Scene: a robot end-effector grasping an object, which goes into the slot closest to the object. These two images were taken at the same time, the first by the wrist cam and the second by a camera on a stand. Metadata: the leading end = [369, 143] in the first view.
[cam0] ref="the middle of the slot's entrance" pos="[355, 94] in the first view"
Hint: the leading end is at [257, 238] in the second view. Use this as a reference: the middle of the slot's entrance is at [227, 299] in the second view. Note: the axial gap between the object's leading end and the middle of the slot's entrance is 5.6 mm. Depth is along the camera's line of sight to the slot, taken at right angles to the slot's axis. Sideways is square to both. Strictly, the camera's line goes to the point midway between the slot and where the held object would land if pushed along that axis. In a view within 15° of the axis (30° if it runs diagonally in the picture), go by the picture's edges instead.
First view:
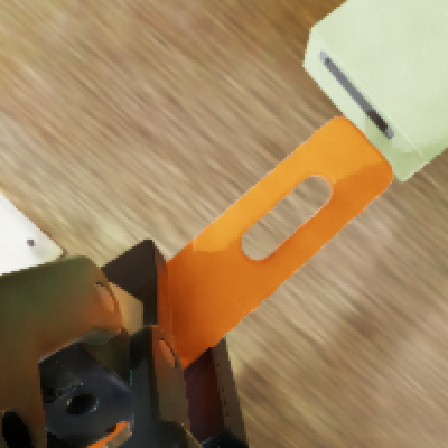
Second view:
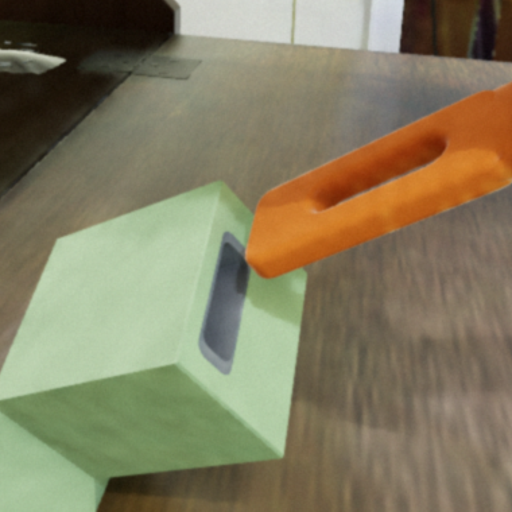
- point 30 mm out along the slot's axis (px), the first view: [260, 167]
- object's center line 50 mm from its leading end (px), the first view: [212, 284]
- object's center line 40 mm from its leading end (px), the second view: [452, 152]
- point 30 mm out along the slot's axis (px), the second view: [376, 261]
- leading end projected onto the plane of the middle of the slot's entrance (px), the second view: [232, 246]
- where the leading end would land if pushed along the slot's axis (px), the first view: [387, 128]
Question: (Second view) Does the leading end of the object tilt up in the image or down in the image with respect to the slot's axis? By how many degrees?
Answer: down, 6°
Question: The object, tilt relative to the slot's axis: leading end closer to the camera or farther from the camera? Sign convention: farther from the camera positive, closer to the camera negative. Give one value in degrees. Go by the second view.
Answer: 0
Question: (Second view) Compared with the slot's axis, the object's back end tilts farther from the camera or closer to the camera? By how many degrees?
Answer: 0°
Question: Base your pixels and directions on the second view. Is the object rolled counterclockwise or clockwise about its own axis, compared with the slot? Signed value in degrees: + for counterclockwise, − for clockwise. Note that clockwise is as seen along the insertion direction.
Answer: -6
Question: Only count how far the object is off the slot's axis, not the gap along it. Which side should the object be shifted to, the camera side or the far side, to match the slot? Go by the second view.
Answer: The camera side, 7 mm.
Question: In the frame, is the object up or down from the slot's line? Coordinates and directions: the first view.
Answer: It's down from the line in the frame.
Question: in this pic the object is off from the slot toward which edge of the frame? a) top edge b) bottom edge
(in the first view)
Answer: b
